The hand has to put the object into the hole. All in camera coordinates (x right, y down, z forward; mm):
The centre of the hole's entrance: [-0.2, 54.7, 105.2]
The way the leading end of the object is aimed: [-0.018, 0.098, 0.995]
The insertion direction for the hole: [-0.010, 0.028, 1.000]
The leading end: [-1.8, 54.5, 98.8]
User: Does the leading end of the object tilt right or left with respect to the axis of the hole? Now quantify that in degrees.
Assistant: 0°

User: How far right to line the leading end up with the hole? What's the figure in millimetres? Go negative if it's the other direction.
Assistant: 1.7

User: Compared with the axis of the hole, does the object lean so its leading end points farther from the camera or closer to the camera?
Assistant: farther
